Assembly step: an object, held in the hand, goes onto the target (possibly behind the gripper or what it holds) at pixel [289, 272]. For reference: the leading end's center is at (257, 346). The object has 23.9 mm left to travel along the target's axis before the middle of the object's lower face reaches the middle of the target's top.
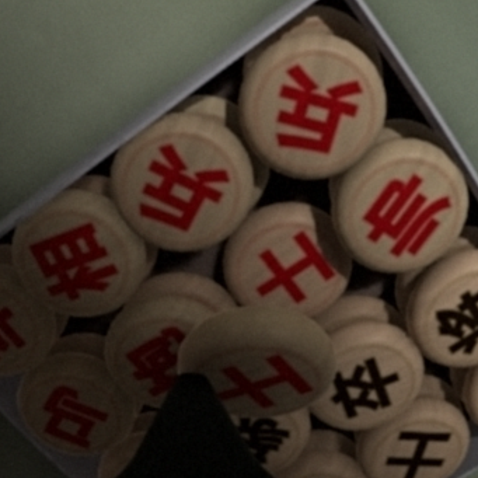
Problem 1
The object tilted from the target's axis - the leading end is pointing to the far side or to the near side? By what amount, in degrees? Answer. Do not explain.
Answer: 21 degrees to the near side
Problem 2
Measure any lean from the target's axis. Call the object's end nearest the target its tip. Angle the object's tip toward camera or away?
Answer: away
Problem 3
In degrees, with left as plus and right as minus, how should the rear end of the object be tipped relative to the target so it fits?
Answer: -4°
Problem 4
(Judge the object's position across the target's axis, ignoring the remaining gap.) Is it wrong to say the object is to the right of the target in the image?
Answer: Yes
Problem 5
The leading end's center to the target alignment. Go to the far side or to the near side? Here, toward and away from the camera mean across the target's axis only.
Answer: near side
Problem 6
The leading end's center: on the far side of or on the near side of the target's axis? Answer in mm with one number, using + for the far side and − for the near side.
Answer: 2
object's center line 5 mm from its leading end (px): (257, 370)
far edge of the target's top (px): (293, 325)
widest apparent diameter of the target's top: 123 px
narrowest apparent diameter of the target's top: 107 px
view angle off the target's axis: 27 degrees
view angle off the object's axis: 54 degrees
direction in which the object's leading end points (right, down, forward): [0.09, -0.61, 0.79]
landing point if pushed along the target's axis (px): (254, 283)
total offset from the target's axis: 7 mm
